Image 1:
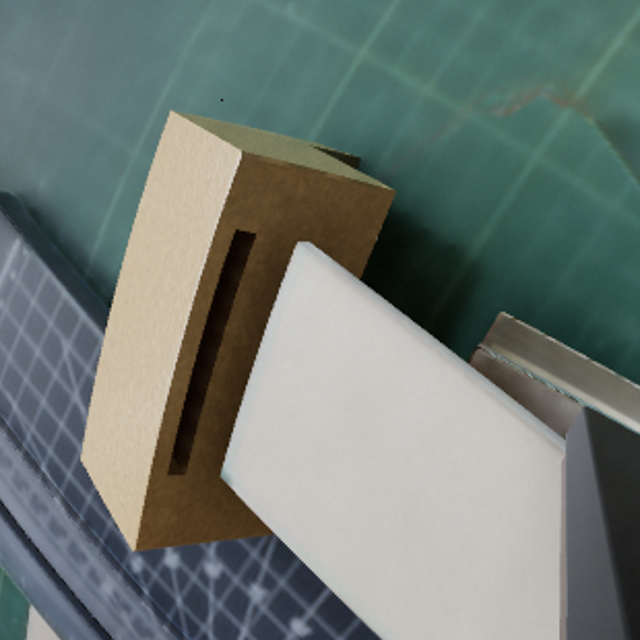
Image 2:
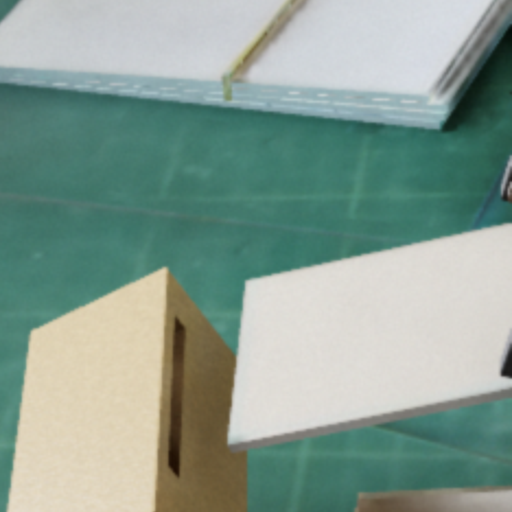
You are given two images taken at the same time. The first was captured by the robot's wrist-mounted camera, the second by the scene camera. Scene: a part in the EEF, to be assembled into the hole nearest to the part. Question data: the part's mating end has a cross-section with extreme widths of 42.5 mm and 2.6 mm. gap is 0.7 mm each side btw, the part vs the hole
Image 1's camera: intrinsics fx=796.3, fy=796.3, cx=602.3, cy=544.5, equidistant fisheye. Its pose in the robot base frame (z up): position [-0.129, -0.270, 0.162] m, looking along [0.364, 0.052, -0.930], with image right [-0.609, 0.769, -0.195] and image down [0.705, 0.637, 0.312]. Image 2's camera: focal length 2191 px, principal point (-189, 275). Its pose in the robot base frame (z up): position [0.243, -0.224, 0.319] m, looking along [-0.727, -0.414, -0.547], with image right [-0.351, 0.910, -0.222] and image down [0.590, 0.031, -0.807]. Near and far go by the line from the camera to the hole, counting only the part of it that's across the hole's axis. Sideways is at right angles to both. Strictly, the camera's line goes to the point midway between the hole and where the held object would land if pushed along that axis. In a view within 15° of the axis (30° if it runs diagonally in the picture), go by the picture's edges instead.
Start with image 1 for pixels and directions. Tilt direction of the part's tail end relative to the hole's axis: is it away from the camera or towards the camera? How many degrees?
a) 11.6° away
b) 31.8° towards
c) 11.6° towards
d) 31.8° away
a

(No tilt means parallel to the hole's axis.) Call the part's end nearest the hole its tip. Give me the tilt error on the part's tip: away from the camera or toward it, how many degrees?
Toward the camera, 11.6°

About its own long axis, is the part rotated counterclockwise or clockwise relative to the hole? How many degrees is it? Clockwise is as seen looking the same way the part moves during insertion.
counterclockwise, 4.8°

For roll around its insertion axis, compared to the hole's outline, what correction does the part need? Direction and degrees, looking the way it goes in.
Clockwise 4.8°
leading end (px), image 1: (256, 365)
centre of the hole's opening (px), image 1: (205, 359)
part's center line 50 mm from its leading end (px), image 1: (489, 574)
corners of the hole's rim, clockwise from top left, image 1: (235, 229), (256, 233), (186, 474), (166, 475)
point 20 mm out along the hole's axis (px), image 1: (258, 418)
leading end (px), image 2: (235, 364)
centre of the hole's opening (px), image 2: (176, 393)
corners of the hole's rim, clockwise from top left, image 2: (174, 314), (185, 328), (179, 478), (167, 464)
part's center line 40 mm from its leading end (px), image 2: (446, 320)
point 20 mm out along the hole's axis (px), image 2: (269, 352)
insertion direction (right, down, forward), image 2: [-0.78, 0.41, 0.47]
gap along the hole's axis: 11.2 mm
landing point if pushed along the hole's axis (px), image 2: (184, 387)
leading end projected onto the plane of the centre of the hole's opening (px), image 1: (226, 335)

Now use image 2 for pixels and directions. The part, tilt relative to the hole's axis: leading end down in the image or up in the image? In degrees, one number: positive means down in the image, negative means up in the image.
-11.7

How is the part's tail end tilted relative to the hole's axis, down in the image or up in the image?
down
